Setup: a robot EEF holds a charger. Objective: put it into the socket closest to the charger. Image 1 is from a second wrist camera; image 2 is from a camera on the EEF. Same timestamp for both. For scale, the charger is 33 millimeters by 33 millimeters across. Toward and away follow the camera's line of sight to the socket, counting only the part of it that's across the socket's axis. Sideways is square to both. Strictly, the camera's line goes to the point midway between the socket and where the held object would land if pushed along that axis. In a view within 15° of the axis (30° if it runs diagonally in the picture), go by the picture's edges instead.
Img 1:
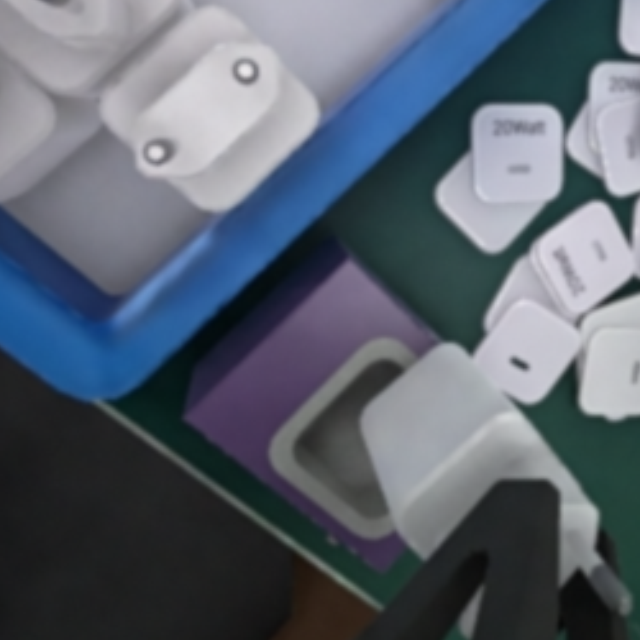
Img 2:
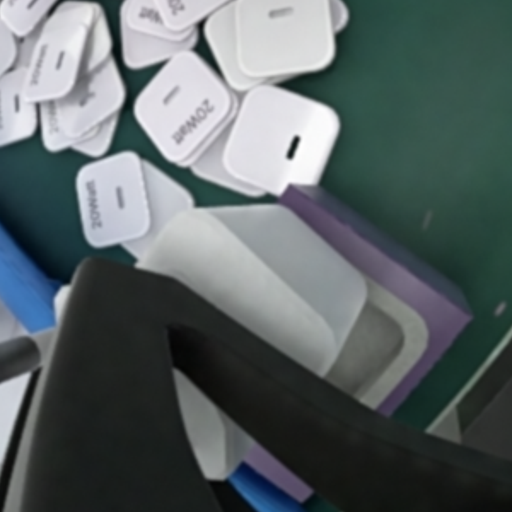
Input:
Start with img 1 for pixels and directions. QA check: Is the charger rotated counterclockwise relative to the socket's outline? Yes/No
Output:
No
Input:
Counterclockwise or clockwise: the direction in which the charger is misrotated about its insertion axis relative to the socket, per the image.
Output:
clockwise
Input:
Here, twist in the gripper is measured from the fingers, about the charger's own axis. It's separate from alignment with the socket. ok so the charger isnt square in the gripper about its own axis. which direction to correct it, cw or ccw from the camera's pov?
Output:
ccw
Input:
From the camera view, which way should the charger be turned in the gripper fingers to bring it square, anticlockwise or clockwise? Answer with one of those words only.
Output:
anticlockwise
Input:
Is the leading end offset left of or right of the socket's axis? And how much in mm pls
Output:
right, 15.8 mm
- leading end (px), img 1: (437, 417)
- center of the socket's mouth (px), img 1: (379, 440)
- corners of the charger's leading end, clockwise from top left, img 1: (349, 417), (450, 332), (517, 417), (425, 500)
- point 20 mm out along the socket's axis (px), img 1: (395, 480)
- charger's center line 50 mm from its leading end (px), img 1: (507, 531)
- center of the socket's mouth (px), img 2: (313, 346)
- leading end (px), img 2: (280, 291)
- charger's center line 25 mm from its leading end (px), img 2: (242, 316)
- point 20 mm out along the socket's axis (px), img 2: (292, 375)
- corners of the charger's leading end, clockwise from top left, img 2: (273, 194), (378, 289), (286, 382), (192, 291)
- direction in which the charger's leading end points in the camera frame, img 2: [0.29, 0.02, 0.96]
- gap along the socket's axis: 2.0 mm
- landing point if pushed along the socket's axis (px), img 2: (282, 290)
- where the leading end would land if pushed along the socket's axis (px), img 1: (435, 414)
